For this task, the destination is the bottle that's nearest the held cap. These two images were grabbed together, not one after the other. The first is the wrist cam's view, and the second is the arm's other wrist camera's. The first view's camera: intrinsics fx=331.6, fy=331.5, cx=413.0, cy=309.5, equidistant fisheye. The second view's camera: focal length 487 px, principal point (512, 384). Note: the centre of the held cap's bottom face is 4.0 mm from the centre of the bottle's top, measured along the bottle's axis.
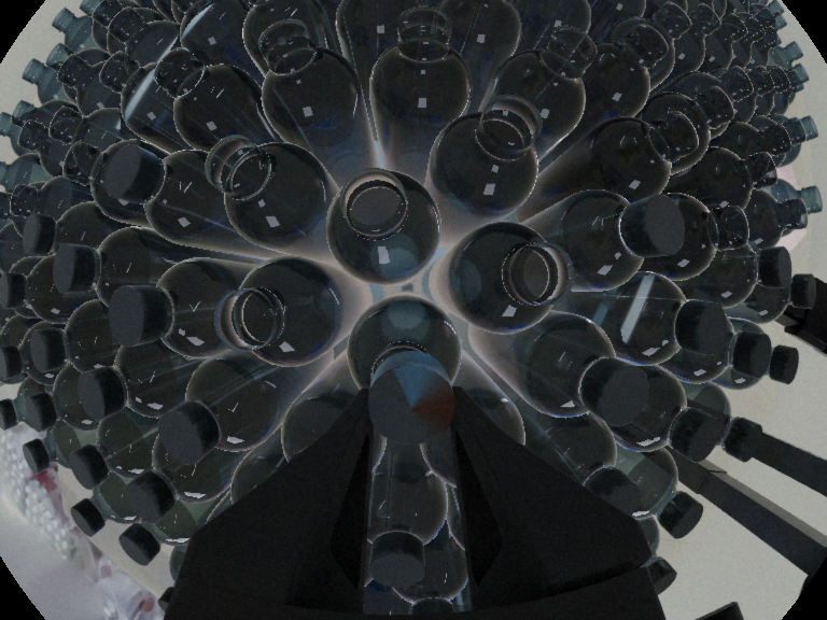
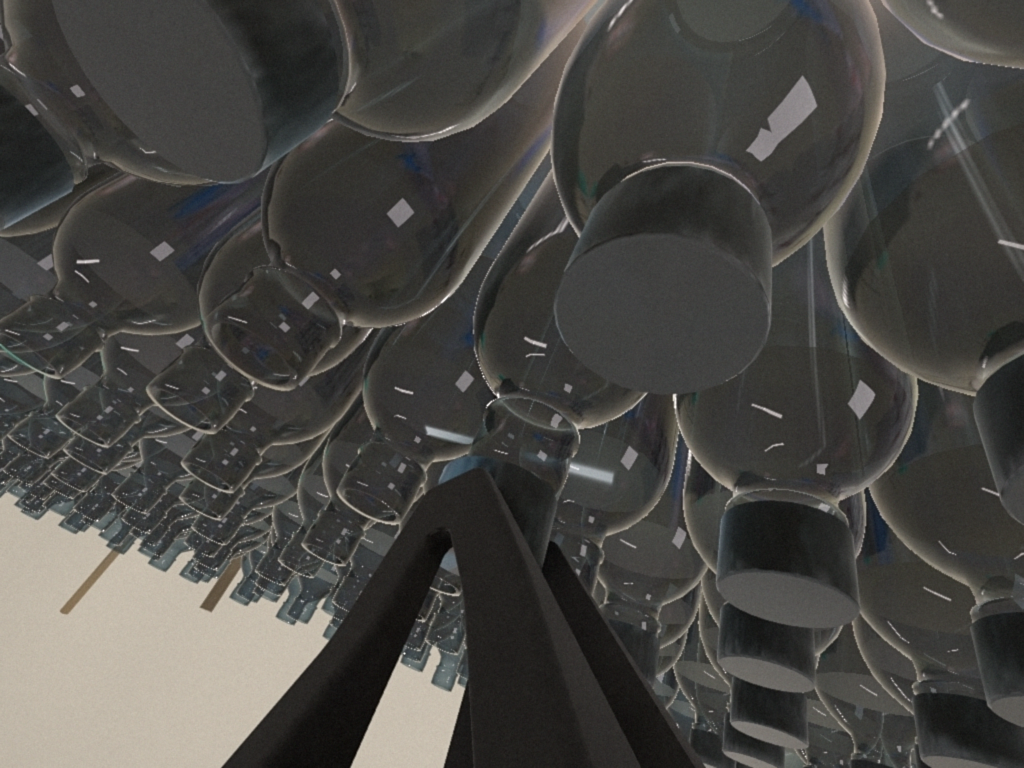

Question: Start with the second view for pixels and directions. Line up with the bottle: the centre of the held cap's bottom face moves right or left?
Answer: right

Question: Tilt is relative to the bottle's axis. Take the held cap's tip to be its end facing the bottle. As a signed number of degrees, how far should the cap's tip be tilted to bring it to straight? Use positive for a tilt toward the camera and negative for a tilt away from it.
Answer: +3°

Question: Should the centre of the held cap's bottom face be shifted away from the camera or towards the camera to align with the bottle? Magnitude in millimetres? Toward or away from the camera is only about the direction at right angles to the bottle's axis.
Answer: away, 2.4 mm

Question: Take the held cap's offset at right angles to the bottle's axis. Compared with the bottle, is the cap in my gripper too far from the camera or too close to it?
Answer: It's too close to the camera.

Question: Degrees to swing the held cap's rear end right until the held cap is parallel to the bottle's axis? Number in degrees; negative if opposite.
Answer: -3

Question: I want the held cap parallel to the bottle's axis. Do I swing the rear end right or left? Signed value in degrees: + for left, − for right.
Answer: 3

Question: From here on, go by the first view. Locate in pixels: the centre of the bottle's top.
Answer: (402, 383)

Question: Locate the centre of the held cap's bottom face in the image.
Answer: (410, 388)

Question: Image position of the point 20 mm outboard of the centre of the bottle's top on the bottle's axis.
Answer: (402, 402)

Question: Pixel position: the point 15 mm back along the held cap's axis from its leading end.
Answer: (411, 405)

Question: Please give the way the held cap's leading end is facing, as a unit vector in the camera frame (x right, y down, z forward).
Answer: [-0.02, -0.14, 0.99]

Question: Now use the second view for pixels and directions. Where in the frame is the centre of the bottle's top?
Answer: (509, 484)

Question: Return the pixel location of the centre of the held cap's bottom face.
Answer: (499, 491)

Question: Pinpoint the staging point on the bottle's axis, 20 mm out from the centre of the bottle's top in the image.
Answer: (479, 562)

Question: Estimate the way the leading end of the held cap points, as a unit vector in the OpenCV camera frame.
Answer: [0.27, -0.72, 0.64]

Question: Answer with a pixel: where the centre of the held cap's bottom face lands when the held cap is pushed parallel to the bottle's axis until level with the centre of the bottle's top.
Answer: (504, 477)

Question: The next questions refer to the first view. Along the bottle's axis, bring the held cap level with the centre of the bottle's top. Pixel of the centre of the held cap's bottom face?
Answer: (410, 385)
